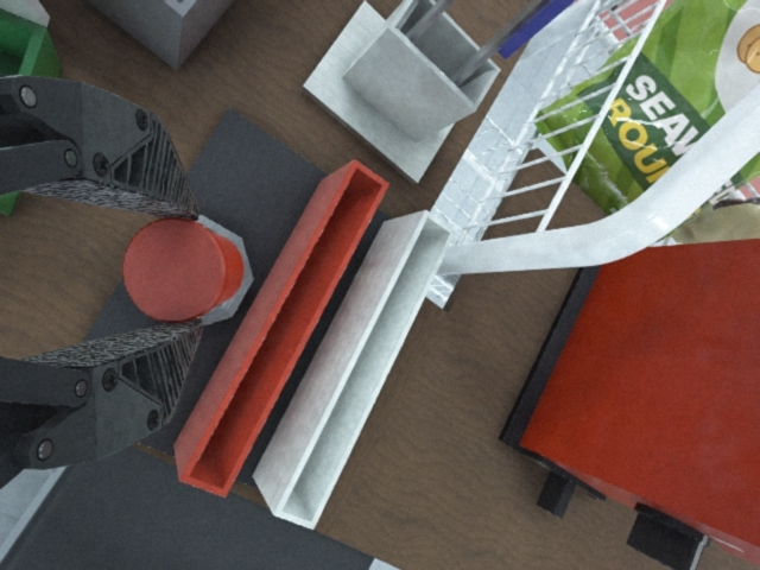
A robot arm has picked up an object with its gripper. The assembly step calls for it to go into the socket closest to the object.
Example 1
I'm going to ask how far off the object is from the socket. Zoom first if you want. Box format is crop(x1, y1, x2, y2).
crop(80, 200, 310, 430)
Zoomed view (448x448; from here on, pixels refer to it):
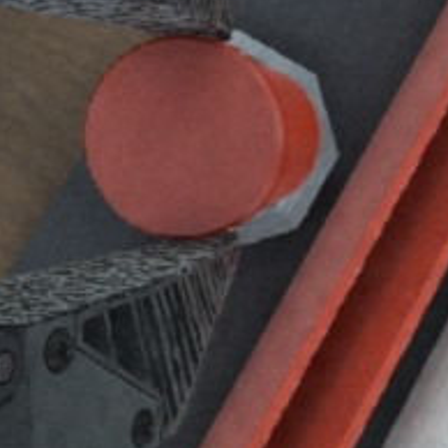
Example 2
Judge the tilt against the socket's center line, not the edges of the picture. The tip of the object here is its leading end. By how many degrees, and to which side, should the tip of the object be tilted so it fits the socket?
28° to the left
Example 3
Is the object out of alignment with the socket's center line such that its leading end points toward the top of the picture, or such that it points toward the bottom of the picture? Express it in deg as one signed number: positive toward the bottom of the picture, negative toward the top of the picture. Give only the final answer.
-3
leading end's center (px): (251, 136)
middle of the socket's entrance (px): (225, 141)
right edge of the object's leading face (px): (321, 137)
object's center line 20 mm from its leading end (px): (212, 137)
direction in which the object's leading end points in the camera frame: [0.07, -0.04, 1.00]
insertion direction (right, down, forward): [-0.42, 0.00, 0.91]
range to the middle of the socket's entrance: 26.9 cm
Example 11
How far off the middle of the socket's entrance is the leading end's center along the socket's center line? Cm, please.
Hard to tell from nearly end-on: about 2.50 to 5.30 cm. A look from the side would settle it.
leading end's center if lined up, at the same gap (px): (237, 137)
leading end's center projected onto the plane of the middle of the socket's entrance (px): (237, 140)
